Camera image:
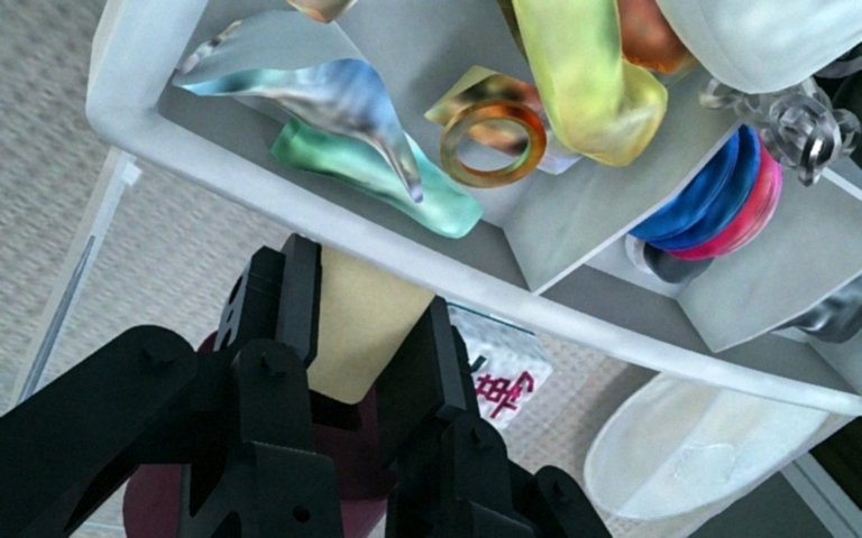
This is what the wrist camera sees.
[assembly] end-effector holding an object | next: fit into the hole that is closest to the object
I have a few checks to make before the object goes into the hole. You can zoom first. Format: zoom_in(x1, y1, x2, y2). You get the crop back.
zoom_in(120, 180, 430, 490)
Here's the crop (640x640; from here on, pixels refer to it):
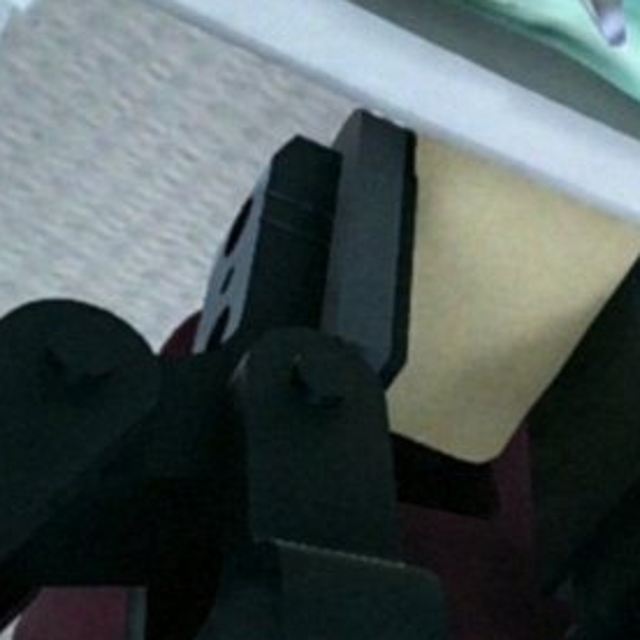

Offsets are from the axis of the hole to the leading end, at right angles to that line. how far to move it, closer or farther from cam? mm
farther, 9.8 mm

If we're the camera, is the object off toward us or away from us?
toward us

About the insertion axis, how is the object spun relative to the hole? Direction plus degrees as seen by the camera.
CW 9°

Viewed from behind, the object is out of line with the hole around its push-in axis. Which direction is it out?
Clockwise

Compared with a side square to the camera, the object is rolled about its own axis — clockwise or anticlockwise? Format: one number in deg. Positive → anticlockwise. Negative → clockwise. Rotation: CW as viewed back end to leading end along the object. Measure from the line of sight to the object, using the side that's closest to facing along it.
19

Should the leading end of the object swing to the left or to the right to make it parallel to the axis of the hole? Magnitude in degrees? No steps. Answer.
right, 1°

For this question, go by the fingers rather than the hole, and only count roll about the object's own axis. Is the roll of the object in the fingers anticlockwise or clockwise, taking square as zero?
clockwise
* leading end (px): (393, 395)
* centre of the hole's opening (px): (400, 456)
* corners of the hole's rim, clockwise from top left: (294, 386), (483, 433), (506, 525), (306, 481)
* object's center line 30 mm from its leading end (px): (525, 194)
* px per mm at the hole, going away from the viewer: 4.9
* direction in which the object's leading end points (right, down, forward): [-0.52, 0.76, 0.39]
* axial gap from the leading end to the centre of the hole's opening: 13.5 mm
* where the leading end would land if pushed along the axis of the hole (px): (341, 479)
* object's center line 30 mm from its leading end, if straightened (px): (521, 191)
